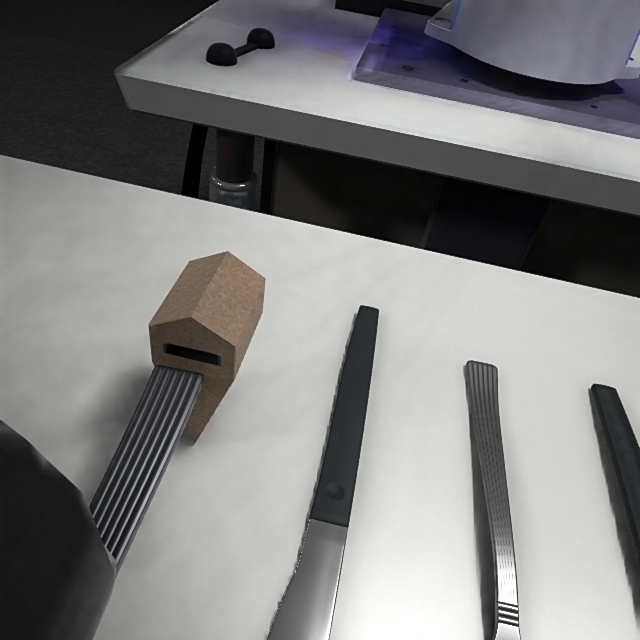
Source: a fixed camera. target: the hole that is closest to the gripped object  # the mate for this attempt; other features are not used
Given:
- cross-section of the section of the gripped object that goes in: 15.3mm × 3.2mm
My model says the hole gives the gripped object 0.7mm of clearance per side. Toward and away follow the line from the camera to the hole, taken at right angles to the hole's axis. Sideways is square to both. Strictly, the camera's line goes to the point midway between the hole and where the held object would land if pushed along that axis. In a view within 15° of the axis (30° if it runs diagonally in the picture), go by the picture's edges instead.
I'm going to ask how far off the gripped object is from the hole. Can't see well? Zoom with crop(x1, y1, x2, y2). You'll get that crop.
crop(40, 290, 320, 570)
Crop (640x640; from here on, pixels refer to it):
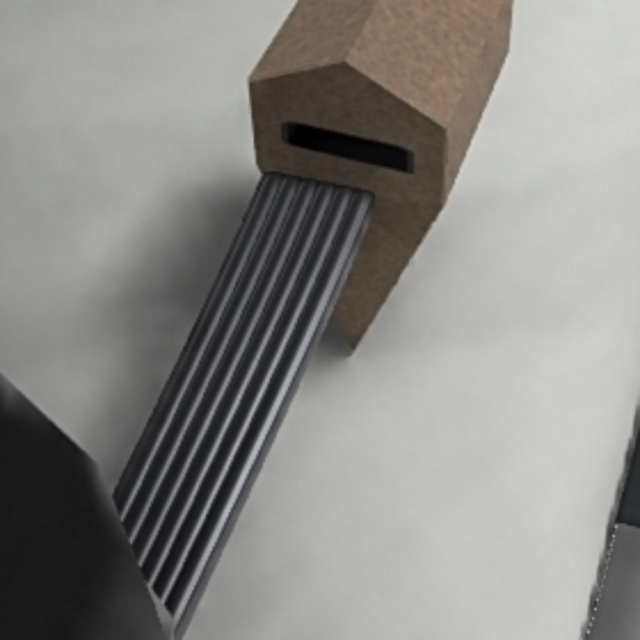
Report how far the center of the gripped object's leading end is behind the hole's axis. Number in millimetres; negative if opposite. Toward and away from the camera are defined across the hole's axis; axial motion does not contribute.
4
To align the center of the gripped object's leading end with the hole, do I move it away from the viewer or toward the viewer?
toward
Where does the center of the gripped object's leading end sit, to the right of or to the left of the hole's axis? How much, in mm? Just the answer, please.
left, 1 mm
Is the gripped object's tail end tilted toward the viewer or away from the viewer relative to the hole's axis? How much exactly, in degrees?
away, 3°
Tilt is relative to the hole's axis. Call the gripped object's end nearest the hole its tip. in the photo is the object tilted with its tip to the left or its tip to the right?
left
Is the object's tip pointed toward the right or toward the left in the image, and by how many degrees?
Toward the left, 2°
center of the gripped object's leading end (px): (322, 181)
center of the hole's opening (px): (347, 146)
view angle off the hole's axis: 50°
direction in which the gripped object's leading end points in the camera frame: [0.17, -0.69, 0.70]
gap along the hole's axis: 4 mm
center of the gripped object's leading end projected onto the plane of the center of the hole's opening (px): (333, 161)
